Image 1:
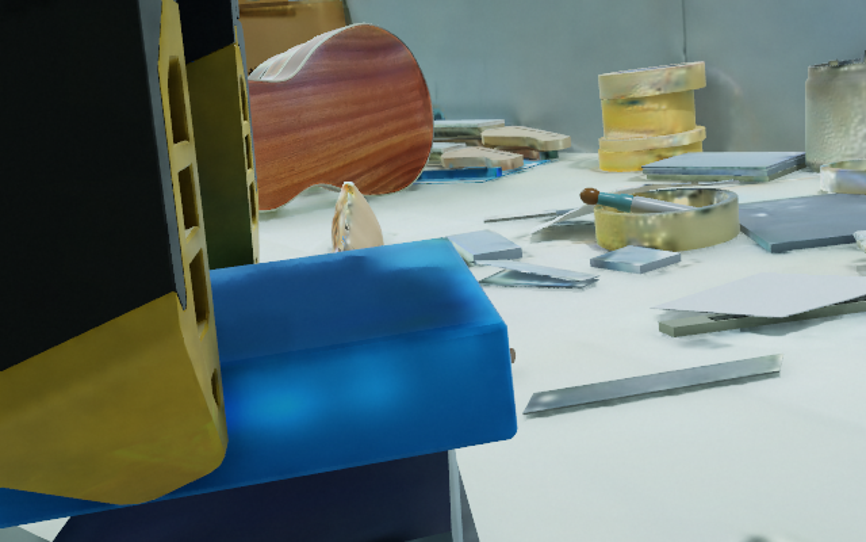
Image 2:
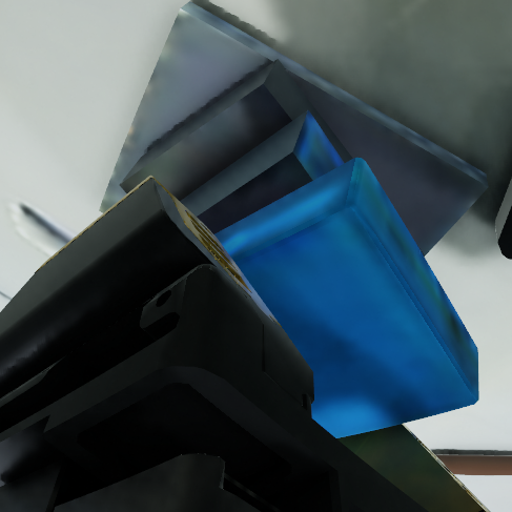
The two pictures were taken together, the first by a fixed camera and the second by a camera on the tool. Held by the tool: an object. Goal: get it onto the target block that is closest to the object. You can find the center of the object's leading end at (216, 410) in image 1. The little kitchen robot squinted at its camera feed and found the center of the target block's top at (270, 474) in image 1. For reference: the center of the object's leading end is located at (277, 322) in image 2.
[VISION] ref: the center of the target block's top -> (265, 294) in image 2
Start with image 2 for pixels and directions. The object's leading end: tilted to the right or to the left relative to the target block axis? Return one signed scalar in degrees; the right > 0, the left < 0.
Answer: 1

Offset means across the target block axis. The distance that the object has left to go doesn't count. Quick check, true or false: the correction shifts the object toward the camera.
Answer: False

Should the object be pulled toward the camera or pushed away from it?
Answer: pushed
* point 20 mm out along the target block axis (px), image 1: (250, 371)
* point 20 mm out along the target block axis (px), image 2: (248, 343)
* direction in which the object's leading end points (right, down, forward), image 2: [0.25, -0.50, 0.83]
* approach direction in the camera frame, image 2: [0.23, -0.51, 0.83]
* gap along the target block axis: 13.4 mm
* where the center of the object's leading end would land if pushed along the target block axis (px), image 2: (287, 289)
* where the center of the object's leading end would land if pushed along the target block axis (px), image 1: (230, 477)

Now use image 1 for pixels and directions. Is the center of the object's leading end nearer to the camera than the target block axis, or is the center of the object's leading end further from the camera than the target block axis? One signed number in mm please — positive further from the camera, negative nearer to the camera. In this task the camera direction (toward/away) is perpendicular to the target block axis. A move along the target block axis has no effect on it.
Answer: 2.7

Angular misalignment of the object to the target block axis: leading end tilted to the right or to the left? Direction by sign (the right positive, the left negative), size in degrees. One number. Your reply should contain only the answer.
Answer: -1
